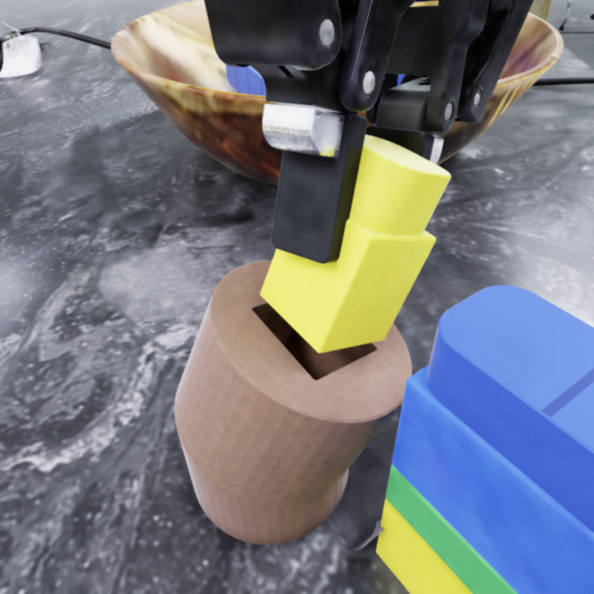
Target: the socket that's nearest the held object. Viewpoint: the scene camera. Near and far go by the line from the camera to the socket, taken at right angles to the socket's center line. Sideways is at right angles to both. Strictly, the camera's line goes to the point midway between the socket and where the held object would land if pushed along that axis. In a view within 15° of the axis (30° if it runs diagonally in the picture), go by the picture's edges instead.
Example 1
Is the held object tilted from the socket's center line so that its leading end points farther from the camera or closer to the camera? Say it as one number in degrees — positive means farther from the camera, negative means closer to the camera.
-9
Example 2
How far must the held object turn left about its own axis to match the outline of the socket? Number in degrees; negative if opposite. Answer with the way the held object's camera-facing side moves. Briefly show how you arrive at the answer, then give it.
Across its leading end, its midline runs from [293, 291] to [353, 346]
Matched to the socket, that would run from [290, 291] to [357, 345]
So it's rolled about 7° left
So: -7
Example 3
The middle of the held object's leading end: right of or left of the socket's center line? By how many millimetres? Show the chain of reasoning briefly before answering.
Leading end at [322, 317], socket at [316, 329]
Gap along the axis ≈ 5.1 mm
Pushed straight in, it lands at [316, 328]
Its miss has a component of 0.5 px left
Scale that way ≈ 3.07 px/mm
Offset = 0.5 / 3.07 = 0.2 mm
So: 0.2 mm left
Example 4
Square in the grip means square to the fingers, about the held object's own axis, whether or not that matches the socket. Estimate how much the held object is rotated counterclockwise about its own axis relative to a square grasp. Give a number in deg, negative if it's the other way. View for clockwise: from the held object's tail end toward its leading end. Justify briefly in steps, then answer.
Across its leading end, its midline runs from [293, 291] to [353, 346]
Square in the fingers, that would run from [290, 291] to [357, 346]
So it's rolled about 6° clockwise
So: -6
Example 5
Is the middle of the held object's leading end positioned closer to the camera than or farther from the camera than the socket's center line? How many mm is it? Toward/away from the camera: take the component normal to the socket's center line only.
0.4 mm farther
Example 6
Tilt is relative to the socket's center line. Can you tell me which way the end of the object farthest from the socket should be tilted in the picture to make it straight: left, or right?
Right
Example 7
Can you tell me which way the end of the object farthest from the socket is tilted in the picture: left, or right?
Left
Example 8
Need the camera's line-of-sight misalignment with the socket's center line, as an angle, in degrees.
52
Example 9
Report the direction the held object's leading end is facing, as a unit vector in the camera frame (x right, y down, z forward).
[-0.34, 0.83, 0.44]
